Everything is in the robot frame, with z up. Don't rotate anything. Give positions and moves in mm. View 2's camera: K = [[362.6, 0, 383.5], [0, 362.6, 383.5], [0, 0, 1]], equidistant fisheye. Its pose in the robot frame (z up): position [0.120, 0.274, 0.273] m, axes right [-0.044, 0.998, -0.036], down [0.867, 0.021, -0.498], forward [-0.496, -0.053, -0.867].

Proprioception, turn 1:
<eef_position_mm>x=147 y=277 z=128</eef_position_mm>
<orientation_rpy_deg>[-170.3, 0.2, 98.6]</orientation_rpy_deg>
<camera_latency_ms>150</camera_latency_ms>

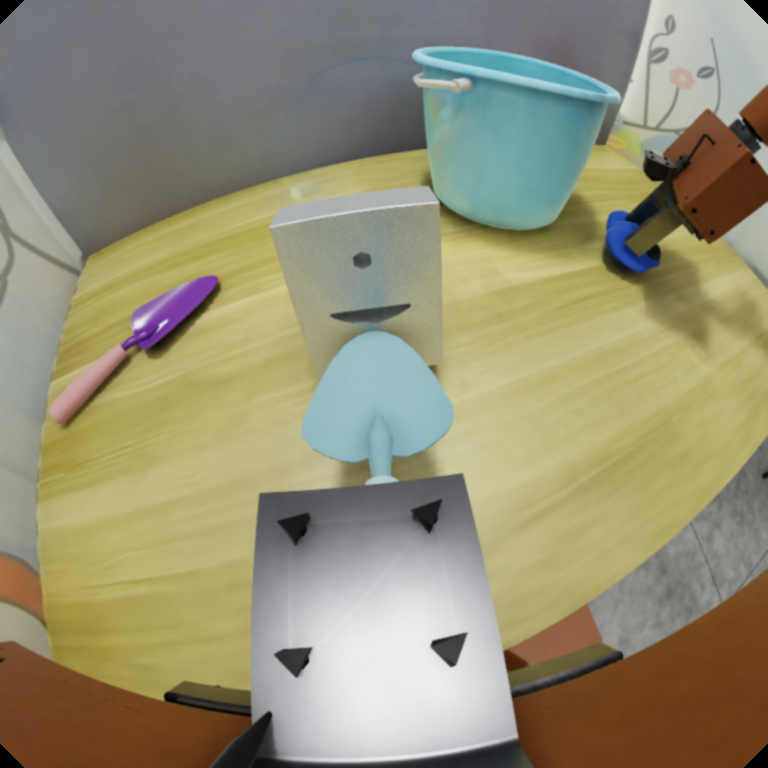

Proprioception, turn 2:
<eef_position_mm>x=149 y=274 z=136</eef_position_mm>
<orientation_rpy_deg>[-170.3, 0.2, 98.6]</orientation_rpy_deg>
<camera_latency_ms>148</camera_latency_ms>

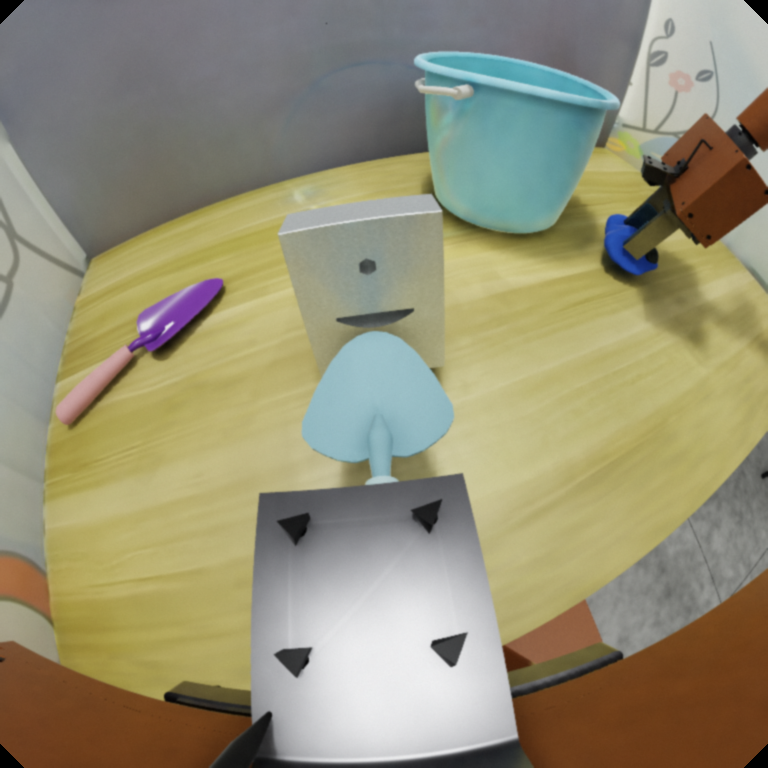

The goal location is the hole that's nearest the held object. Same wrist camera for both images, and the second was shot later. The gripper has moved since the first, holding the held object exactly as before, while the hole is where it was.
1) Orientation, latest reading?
[-170.3, 0.2, 98.6]
